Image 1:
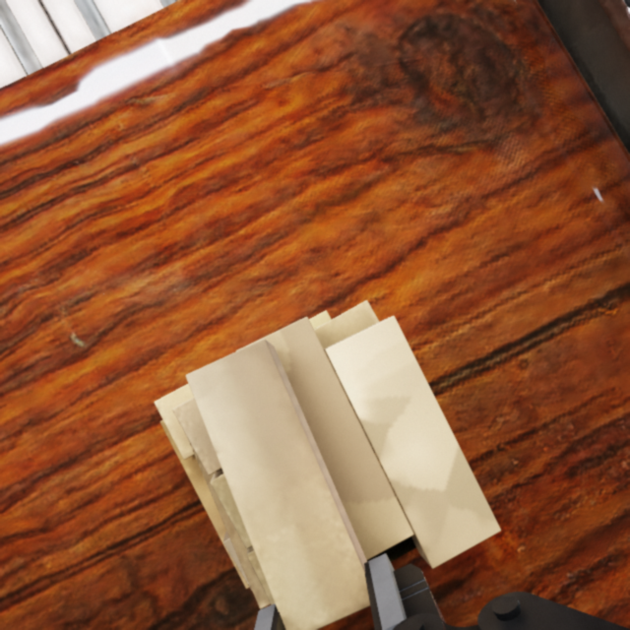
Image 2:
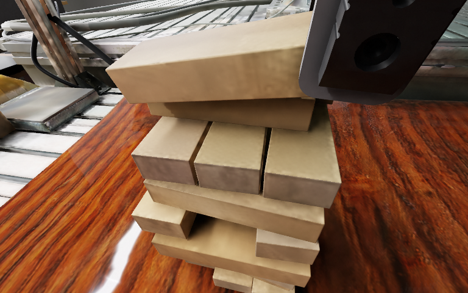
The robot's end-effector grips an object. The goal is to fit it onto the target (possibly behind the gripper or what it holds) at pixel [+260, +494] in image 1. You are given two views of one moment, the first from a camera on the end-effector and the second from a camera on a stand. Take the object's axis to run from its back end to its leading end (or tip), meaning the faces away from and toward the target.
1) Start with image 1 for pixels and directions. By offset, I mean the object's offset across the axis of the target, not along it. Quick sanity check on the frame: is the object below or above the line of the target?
Above
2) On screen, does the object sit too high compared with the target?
Yes
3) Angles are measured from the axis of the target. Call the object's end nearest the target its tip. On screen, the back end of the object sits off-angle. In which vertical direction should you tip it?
Down
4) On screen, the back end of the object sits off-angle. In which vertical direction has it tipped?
Up
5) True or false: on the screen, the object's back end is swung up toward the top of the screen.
True
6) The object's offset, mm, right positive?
7.1 mm
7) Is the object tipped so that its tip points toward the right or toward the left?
Its tip points toward the right.
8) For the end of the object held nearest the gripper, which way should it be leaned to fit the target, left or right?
right
